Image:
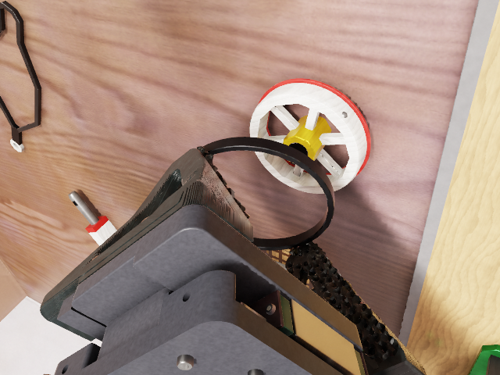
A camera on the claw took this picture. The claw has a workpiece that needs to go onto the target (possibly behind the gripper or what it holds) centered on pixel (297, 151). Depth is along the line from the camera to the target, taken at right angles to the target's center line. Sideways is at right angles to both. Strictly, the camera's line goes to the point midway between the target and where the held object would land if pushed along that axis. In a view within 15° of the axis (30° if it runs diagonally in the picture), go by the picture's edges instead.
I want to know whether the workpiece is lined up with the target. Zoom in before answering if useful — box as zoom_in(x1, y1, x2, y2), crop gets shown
zoom_in(110, 115, 370, 375)
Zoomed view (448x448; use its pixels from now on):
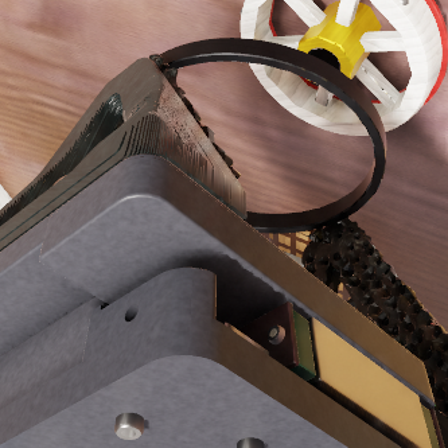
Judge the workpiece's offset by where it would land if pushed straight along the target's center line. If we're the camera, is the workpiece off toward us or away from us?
toward us
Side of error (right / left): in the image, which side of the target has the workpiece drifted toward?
Left
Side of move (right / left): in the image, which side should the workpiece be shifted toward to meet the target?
Right
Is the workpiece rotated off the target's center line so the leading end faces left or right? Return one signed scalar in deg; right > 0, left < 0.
-18.7
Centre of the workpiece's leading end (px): x=251, y=138
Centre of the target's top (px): x=322, y=63
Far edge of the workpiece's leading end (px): x=206, y=204
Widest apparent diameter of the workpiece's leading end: 268 px
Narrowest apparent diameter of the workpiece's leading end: 174 px
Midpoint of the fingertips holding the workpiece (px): x=240, y=157
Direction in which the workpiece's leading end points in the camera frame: [0.17, -0.73, 0.66]
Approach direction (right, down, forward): [0.48, -0.61, 0.62]
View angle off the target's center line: 43.7 degrees
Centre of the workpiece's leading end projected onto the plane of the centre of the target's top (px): x=320, y=48
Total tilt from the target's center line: 19.3 degrees
